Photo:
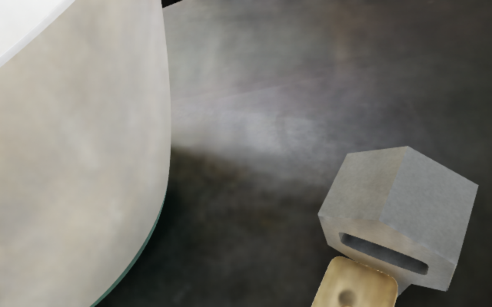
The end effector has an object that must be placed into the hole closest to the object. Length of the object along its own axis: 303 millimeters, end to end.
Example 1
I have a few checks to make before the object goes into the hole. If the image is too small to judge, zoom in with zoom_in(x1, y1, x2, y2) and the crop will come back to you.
zoom_in(270, 127, 450, 307)
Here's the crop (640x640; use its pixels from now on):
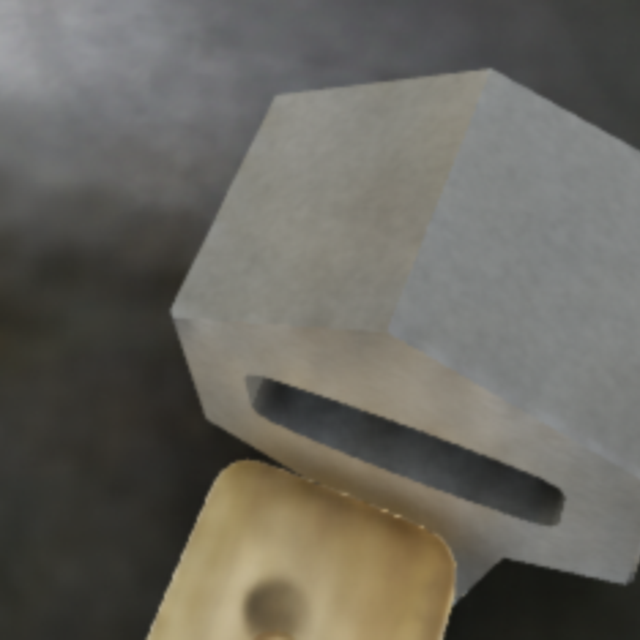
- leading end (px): [341, 500]
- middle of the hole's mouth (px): [395, 448]
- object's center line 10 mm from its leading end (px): [309, 588]
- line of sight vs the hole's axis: 69.4 degrees
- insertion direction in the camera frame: [0.49, -0.76, 0.42]
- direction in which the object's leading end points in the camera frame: [0.48, -0.77, 0.42]
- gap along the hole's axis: 1 mm
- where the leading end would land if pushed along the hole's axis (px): [345, 492]

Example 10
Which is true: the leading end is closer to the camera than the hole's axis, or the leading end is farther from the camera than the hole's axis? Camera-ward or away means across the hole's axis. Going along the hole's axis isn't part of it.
farther

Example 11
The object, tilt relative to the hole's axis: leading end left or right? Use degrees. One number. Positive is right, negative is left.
-1.0
